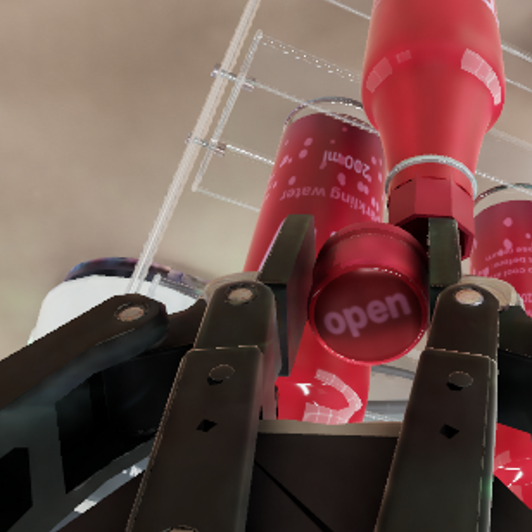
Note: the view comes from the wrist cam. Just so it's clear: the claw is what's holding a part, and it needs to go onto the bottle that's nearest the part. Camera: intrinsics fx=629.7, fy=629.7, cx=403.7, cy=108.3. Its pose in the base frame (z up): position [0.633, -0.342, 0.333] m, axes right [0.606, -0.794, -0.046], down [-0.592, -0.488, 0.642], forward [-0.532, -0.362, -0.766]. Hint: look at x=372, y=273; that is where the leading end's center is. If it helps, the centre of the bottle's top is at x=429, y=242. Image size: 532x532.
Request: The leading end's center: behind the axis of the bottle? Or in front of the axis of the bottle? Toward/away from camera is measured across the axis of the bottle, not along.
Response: Behind

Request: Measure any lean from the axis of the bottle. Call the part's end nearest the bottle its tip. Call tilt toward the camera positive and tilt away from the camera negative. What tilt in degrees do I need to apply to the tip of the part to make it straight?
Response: +23°

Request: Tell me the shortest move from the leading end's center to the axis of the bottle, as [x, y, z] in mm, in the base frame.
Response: [8.9, -10.8, 0.0]

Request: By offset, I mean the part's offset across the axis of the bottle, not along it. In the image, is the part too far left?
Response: Yes

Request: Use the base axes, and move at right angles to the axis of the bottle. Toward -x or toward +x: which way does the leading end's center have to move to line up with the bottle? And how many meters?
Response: +x, 0.0089 m

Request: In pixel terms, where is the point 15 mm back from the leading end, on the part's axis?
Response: x=368, y=310

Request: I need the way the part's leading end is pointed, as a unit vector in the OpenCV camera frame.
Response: [0.01, -0.30, 0.95]

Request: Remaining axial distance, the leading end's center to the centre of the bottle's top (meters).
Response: 0.0099 m

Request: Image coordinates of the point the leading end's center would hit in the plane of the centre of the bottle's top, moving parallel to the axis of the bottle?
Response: x=375, y=242

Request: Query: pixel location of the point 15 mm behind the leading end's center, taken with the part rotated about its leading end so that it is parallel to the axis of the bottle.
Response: x=367, y=328
